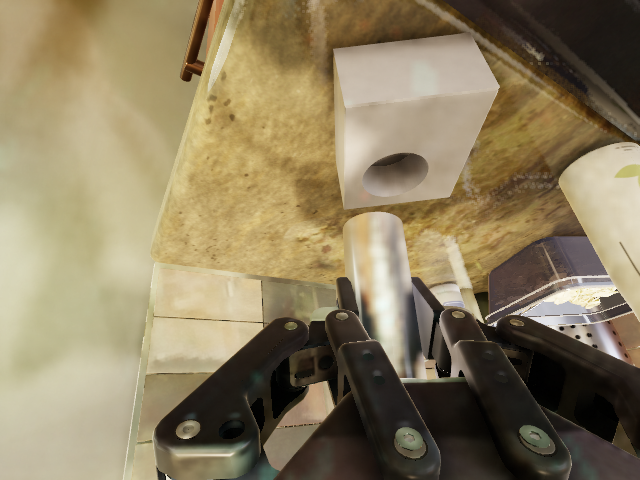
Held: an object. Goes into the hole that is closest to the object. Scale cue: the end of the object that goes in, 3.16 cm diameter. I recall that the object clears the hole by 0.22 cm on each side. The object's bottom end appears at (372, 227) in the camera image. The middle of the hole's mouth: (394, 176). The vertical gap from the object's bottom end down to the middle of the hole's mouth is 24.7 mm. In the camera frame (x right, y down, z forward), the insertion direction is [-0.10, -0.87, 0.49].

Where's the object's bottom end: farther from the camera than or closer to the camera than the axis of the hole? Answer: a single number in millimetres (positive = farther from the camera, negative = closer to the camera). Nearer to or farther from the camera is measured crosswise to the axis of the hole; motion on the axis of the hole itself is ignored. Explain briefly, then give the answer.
Leading end at (372, 227), hole at (394, 176)
Gap along the axis ≈ 24.7 mm
Pushed straight in, it lands at (364, 189)
Its miss has a component of 5.2 px farther from the camera
Scale that way ≈ 1.09 px/mm
Offset = 5.2 / 1.09 = 4.8 mm
=> 4.8

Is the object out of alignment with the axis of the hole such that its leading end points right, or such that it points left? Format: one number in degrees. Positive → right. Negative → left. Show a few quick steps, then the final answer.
Leading end at (372, 227)
50 mm back along its center line: (382, 321)
If it were straight, that would be at (391, 320)
The difference has a component of 9.6 px left
At about 2.2 px/mm, that's 9.6 / 2.2 = 4.4 mm
Its back end leans asin(4.4 / 50) = 5° that way, so its leading end points right
=> 5
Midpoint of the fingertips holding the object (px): (376, 295)
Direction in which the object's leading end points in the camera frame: [-0.02, -0.88, 0.48]
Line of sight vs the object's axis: 60 degrees
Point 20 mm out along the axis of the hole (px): (403, 206)
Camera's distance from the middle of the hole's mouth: 19.4 cm
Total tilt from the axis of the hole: 5 degrees
